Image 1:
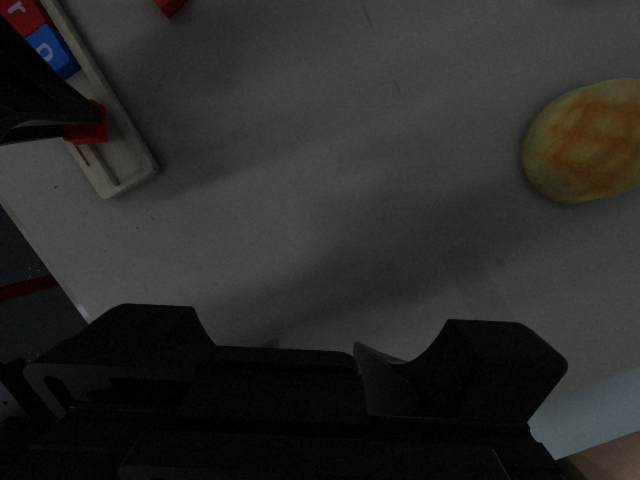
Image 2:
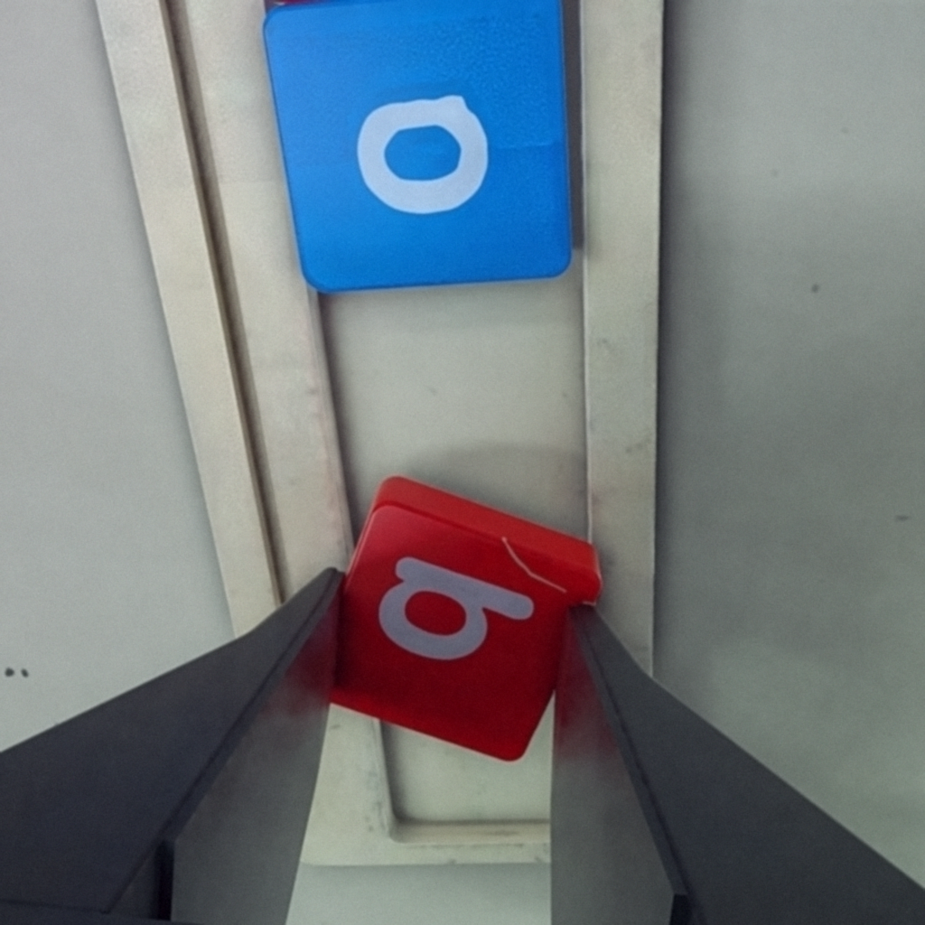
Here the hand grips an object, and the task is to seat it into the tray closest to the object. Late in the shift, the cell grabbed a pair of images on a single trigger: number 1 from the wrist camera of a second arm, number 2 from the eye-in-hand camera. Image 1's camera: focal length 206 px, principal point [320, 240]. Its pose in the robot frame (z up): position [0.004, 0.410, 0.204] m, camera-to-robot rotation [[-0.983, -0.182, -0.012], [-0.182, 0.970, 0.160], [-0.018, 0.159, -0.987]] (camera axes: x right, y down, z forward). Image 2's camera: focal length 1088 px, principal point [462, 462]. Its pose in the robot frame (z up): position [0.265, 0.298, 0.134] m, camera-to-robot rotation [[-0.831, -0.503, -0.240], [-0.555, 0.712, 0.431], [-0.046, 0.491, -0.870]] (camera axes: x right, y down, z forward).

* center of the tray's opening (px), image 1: [96, 125]
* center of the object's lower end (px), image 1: [90, 125]
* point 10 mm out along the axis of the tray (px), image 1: [83, 121]
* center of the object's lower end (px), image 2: [455, 604]
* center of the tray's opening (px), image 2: [471, 589]
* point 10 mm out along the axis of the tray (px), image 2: [468, 633]
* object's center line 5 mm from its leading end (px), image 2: [453, 622]
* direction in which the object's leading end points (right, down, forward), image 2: [0.04, -0.37, 0.93]
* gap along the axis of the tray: 3.3 mm
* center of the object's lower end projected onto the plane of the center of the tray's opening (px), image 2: [456, 590]
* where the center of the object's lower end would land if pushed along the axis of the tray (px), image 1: [94, 127]
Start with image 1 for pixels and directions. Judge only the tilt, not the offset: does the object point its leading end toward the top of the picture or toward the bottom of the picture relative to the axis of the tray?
down
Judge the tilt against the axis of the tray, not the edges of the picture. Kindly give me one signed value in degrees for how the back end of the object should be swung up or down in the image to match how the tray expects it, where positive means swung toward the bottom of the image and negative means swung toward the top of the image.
+6°
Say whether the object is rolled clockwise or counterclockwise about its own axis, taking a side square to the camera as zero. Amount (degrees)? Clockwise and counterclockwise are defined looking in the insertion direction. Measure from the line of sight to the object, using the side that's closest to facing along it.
counterclockwise, 27 deg
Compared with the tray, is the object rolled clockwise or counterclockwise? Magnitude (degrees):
clockwise, 24 deg
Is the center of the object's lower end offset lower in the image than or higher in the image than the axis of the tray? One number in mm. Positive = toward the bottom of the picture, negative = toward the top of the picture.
1.6
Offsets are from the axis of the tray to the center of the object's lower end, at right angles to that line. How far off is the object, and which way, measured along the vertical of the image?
1.6 mm toward the bottom
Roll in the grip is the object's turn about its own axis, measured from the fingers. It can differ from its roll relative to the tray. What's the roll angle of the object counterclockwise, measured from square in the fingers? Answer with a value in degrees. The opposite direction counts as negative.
-15
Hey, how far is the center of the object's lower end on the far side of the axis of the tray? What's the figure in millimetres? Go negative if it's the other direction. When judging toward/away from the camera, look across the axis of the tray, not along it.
1.4
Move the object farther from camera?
No
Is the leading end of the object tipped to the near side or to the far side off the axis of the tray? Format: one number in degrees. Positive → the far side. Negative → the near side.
-5
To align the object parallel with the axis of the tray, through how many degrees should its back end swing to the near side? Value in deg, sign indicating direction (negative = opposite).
5
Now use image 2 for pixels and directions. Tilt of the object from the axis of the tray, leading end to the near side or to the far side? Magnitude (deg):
far side, 8 deg
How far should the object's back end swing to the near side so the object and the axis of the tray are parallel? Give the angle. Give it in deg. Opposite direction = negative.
-8
